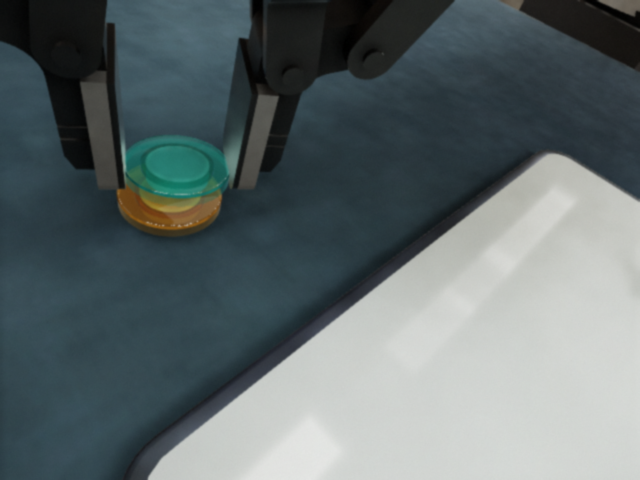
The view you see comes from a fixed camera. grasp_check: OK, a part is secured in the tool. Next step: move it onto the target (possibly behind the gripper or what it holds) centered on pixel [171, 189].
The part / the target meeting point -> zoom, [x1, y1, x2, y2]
[70, 80, 280, 290]
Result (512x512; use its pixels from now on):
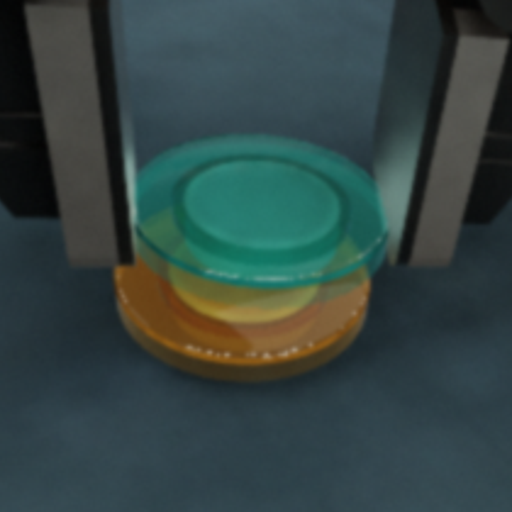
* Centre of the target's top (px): (246, 265)
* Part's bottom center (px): (262, 238)
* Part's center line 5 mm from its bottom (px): (263, 205)
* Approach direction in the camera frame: [-0.23, 0.67, 0.70]
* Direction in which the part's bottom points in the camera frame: [-0.23, 0.71, 0.66]
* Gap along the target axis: 2.8 mm
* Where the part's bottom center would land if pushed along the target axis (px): (262, 255)
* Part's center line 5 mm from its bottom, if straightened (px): (263, 206)

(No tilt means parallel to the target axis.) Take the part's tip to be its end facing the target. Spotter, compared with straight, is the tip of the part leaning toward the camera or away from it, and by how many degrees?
Toward the camera, 3.4°

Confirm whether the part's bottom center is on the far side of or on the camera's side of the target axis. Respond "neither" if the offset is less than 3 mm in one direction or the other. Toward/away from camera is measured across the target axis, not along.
neither
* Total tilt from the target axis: 3.5°
